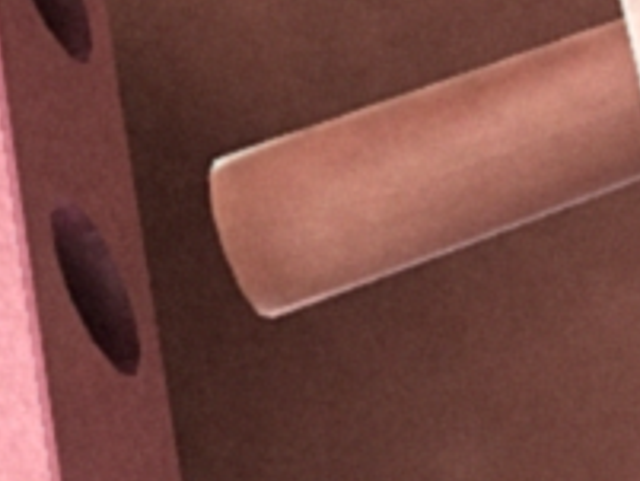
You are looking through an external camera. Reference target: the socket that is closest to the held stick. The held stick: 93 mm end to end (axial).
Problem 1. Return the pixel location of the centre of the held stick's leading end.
(244, 238)
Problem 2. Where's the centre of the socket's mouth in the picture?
(96, 286)
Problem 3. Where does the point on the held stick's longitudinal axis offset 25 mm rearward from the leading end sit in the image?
(573, 128)
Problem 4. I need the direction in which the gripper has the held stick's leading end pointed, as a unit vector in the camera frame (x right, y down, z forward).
[-0.90, 0.29, 0.32]
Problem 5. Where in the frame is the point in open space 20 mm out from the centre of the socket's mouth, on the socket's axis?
(350, 185)
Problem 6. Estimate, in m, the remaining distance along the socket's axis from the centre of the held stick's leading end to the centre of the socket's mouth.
0.0113 m
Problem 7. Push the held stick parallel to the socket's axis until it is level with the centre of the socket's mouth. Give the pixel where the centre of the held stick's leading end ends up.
(101, 294)
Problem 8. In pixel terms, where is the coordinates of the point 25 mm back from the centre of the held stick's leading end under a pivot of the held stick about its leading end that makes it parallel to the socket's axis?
(569, 110)
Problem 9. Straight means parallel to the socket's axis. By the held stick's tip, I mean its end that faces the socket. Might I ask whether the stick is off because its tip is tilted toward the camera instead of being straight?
No
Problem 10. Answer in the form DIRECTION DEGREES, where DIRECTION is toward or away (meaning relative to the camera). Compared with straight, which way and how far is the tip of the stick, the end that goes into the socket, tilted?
away 2
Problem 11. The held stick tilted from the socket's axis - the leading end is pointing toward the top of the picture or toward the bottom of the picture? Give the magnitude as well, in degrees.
up, 3°
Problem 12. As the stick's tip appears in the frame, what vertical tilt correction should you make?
Tip tilted down
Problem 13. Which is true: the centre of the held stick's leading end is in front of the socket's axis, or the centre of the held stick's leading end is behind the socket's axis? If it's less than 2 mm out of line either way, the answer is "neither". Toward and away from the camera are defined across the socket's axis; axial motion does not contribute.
neither
